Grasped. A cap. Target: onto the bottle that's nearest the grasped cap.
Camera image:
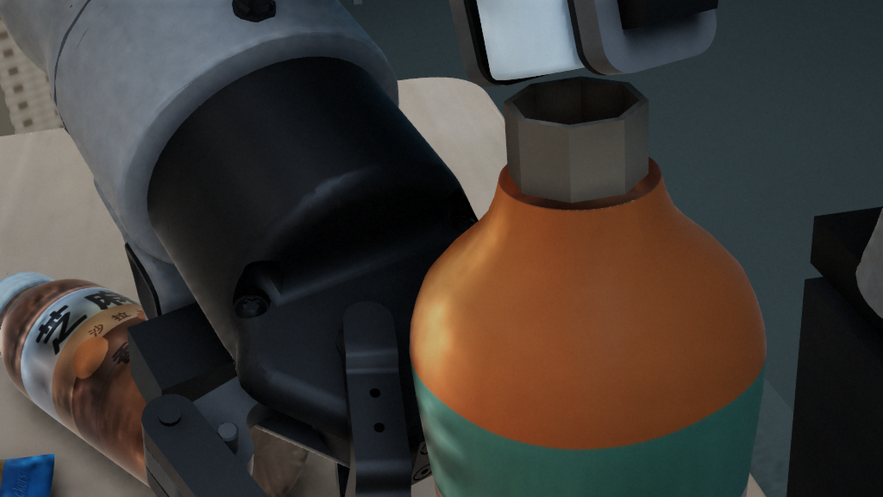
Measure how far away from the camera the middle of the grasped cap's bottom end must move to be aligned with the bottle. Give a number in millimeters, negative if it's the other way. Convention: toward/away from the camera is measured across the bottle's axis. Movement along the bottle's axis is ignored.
0.4
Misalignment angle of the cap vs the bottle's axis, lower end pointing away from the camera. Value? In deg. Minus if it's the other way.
-15.6
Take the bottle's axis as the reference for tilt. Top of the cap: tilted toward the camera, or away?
Away
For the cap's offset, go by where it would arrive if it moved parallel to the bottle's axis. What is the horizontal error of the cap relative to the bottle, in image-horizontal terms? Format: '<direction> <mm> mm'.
right 0.9 mm
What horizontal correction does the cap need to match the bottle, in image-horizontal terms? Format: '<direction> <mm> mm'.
left 0.9 mm
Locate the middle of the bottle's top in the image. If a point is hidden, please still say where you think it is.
[575, 100]
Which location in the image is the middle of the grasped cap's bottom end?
[579, 63]
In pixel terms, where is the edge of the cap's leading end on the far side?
[582, 57]
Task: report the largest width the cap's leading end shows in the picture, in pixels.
181
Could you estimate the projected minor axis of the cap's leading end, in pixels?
10
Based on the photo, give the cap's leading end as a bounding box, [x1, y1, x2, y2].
[492, 45, 669, 81]
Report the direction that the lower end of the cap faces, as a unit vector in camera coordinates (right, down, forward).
[0.20, 0.96, 0.19]
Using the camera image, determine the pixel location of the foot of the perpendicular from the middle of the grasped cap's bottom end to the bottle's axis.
[574, 62]
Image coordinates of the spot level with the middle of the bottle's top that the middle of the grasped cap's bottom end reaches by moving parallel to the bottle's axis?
[580, 101]
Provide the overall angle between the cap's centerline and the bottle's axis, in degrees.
17.9
